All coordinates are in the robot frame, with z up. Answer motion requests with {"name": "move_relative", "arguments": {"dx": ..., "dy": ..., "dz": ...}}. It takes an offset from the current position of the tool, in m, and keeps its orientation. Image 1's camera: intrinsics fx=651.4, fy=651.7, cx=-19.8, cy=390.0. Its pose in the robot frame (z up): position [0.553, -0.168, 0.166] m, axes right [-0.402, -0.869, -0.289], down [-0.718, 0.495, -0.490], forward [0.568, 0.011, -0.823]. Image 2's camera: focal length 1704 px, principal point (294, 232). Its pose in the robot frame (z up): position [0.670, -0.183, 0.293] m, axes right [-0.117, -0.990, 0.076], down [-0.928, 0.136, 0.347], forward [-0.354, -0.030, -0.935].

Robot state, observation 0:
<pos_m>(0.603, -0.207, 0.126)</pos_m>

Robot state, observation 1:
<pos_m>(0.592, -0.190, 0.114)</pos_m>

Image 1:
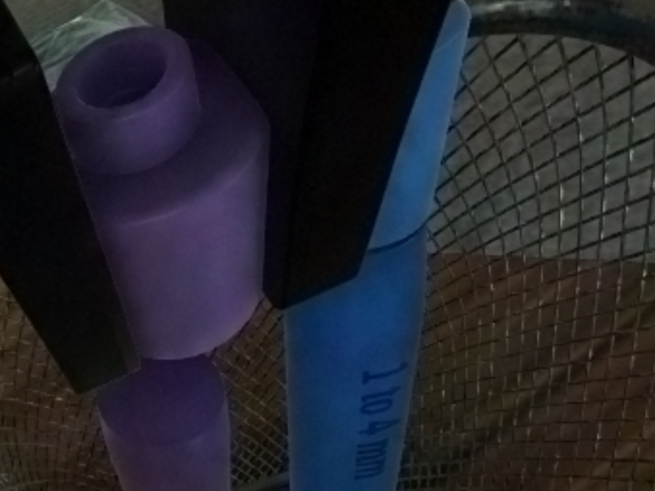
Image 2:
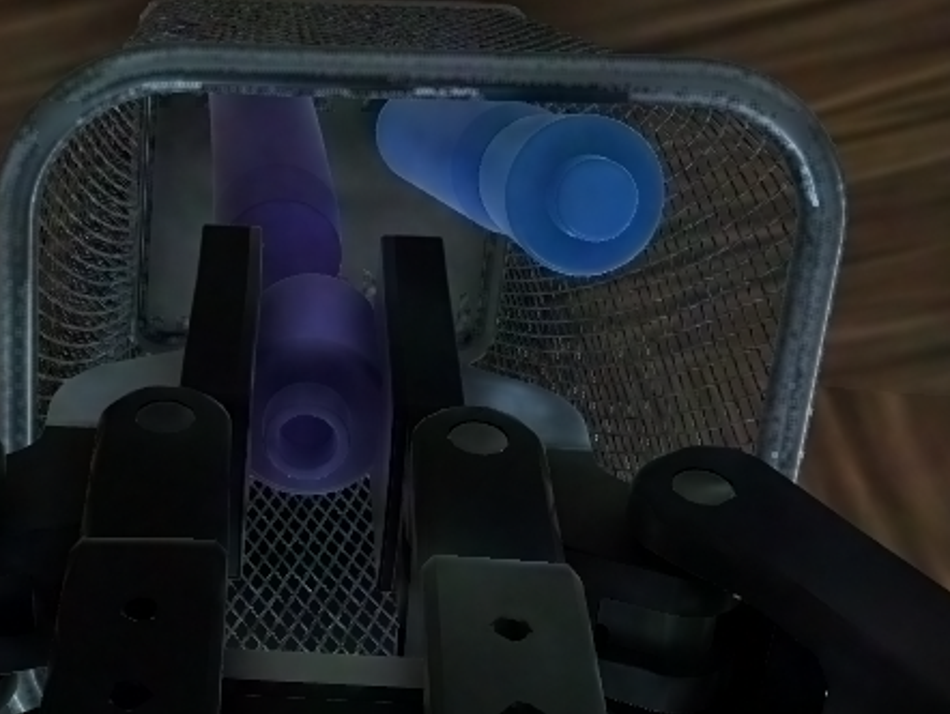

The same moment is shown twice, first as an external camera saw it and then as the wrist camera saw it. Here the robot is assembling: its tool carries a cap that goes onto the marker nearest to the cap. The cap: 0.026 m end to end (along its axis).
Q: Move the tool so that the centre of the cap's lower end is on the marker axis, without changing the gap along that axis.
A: {"name": "move_relative", "arguments": {"dx": 0.002, "dy": 0.002, "dz": 0.000}}
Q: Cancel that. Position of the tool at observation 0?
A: (0.603, -0.207, 0.126)
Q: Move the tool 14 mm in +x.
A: {"name": "move_relative", "arguments": {"dx": 0.014, "dy": 0.000, "dz": 0.000}}
